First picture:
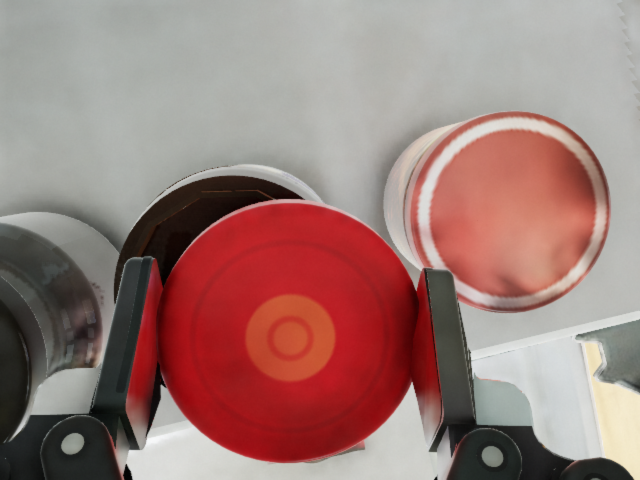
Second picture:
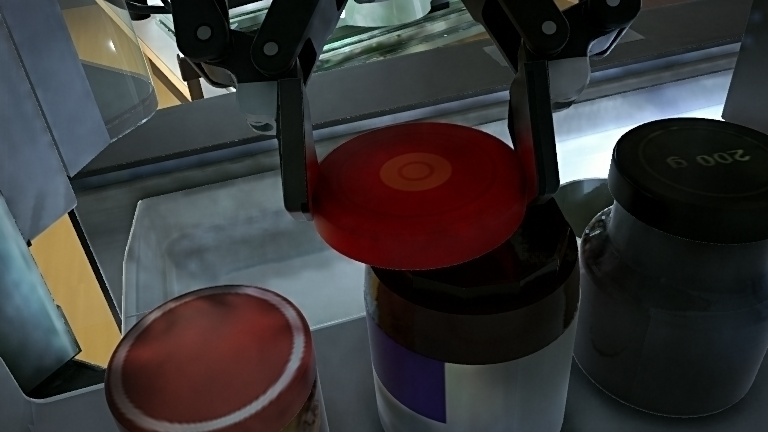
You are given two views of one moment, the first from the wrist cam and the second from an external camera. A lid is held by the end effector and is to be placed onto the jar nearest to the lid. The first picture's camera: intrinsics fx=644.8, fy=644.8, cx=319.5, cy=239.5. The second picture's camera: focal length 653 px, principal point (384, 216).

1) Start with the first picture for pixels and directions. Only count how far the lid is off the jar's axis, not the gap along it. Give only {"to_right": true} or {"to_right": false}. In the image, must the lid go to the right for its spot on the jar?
{"to_right": false}
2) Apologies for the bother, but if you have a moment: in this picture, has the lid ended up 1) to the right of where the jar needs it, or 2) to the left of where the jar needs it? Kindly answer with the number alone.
1
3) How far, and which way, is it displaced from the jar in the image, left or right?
15 mm right
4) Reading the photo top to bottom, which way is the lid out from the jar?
Toward the bottom
